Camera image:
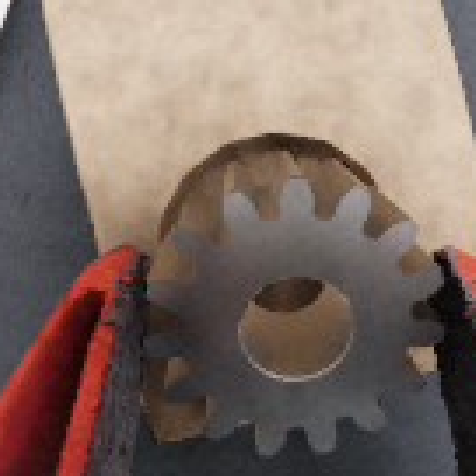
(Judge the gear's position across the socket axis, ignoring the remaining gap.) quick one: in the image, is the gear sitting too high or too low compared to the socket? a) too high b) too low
b
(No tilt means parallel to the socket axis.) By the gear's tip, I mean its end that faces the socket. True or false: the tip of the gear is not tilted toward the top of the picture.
False
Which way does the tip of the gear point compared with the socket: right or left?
Right
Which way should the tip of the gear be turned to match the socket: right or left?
Left
